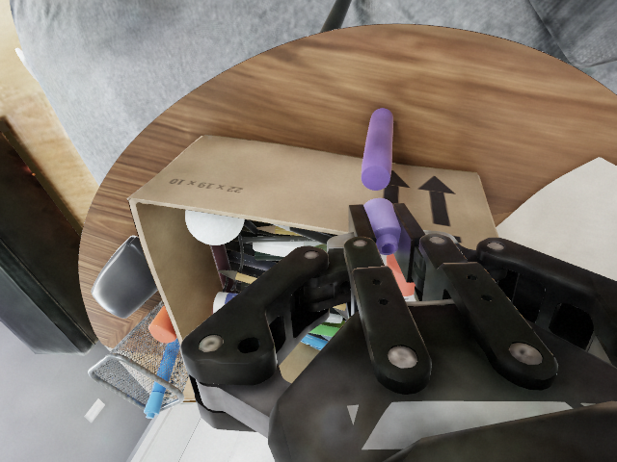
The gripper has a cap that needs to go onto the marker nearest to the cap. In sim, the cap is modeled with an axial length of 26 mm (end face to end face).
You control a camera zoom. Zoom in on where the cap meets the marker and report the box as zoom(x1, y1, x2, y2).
zoom(300, 110, 440, 250)
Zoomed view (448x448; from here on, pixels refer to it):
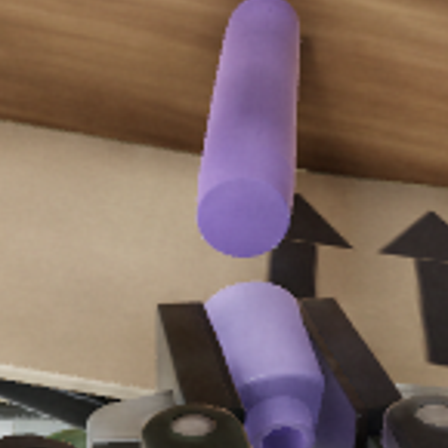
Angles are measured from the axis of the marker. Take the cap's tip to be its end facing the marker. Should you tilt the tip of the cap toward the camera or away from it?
away
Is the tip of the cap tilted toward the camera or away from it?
toward
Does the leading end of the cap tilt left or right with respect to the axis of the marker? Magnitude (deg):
left, 15°
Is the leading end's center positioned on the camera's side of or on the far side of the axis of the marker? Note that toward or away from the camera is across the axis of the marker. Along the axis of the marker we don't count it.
far side
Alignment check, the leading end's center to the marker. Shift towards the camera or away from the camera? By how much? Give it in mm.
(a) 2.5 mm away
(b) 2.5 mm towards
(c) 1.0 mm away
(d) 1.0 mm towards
b
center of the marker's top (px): (242, 219)
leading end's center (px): (247, 319)
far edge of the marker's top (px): (237, 258)
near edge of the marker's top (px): (248, 177)
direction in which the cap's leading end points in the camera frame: [-0.03, -0.70, 0.71]
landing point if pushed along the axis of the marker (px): (258, 233)
